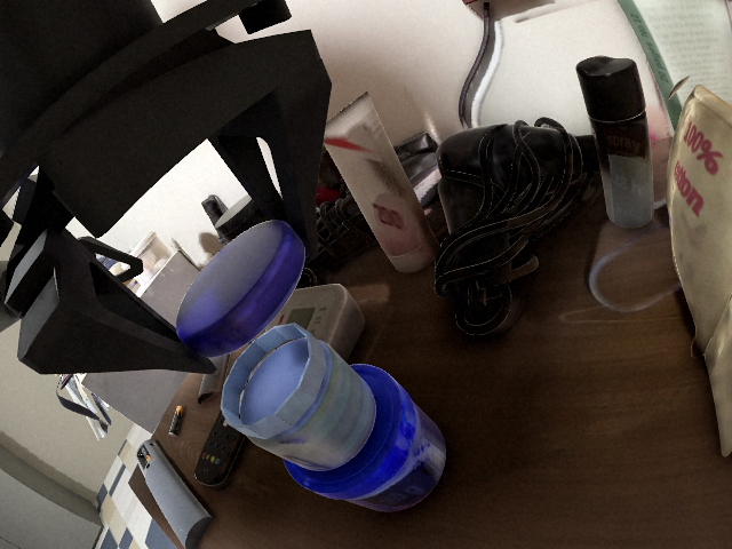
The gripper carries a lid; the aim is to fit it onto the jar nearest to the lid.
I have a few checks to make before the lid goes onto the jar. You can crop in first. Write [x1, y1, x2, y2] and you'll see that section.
[90, 190, 420, 520]
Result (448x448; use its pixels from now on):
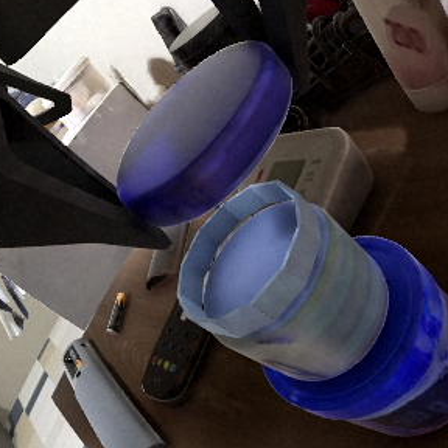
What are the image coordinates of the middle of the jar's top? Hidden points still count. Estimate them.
(233, 247)
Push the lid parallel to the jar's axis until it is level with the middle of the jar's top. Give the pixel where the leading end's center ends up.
(274, 202)
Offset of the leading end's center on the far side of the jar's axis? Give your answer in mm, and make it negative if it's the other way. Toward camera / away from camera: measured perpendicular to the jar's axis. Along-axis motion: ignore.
-1.1
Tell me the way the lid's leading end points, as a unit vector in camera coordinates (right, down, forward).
[0.48, 0.66, 0.58]
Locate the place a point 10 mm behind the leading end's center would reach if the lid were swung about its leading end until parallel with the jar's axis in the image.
(189, 121)
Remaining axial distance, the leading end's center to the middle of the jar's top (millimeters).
28.1 mm
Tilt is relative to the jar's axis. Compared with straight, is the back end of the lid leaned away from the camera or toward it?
Toward the camera
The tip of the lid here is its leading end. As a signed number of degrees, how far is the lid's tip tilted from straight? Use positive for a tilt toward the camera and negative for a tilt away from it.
-4°
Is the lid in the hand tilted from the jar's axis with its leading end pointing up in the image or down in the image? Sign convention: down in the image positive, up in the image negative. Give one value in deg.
-1
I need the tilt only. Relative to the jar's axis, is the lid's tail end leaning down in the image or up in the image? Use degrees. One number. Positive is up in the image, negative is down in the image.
-1
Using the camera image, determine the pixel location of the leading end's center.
(213, 144)
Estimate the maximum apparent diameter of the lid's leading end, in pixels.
200
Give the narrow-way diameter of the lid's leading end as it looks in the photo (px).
87
